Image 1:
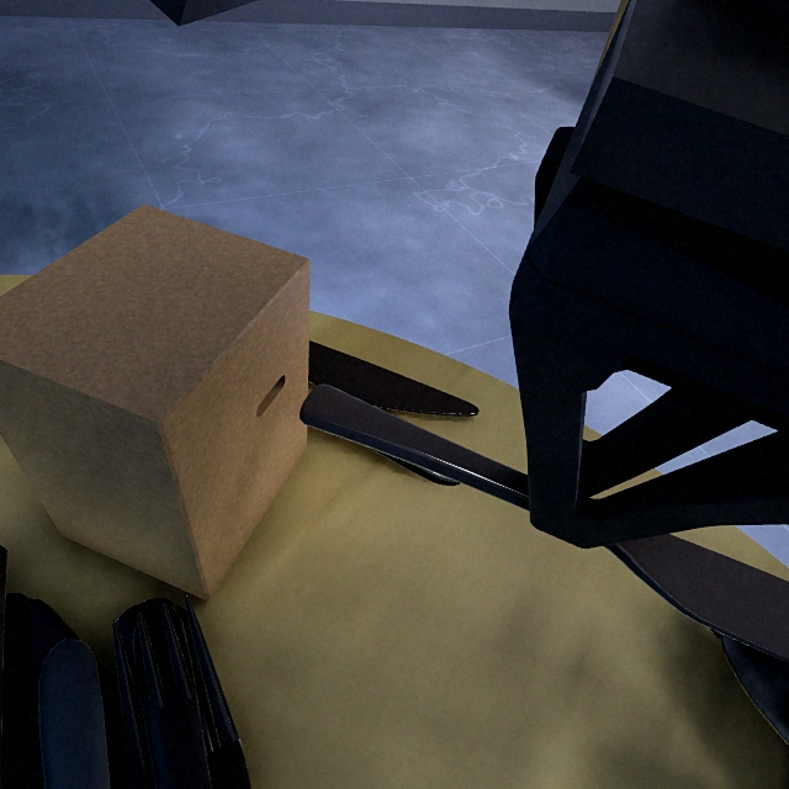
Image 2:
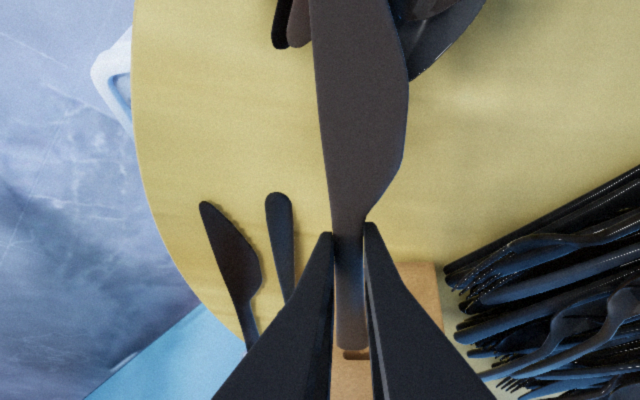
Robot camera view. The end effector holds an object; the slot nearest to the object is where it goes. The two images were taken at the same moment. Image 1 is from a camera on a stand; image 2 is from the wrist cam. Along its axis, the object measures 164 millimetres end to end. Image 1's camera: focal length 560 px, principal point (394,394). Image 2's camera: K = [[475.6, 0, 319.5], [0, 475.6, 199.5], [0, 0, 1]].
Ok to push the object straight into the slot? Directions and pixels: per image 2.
Not yet. Tilt the object's tail end 4° nearer to the camera, pivoting on its leading end. Move the object 2.9 mm to the right. Then guide it straight in.
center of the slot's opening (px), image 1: (271,395)
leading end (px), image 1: (307,400)
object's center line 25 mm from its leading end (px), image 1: (397,438)
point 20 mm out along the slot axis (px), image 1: (343,422)
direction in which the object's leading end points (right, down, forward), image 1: [-0.92, -0.38, 0.11]
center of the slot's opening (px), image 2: (360,354)
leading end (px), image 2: (352,346)
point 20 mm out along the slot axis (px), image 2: (359,334)
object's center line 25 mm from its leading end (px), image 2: (351,314)
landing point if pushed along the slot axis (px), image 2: (353,354)
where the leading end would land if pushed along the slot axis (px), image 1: (277,389)
